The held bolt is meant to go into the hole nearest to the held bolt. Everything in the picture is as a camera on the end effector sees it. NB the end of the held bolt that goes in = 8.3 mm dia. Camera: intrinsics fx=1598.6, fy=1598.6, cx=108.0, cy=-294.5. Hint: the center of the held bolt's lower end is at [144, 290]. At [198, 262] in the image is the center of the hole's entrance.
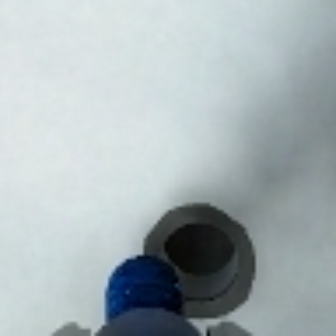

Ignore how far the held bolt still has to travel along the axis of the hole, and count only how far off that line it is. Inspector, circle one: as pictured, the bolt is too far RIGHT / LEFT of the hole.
Left
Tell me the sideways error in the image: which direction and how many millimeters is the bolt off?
Left, 5.7 mm
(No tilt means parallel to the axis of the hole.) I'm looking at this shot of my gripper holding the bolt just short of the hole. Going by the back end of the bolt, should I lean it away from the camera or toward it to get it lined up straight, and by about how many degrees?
Toward the camera, 4°
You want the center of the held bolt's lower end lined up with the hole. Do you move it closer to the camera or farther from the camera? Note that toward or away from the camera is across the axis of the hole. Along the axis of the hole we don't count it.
Closer
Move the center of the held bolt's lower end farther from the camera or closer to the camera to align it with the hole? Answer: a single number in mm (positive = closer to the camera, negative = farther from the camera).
2.4
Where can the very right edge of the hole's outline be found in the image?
[238, 266]
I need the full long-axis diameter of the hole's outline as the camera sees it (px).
80 px
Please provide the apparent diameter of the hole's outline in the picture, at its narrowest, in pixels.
78 px
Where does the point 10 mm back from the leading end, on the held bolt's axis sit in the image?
[146, 328]
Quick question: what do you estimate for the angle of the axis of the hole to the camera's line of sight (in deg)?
16°
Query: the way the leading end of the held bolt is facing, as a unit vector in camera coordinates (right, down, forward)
[0.00, -0.03, 1.00]
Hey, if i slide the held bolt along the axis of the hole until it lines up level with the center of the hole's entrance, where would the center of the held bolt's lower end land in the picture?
[145, 278]
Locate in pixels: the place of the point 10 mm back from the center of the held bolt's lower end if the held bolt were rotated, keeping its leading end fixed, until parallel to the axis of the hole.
[139, 320]
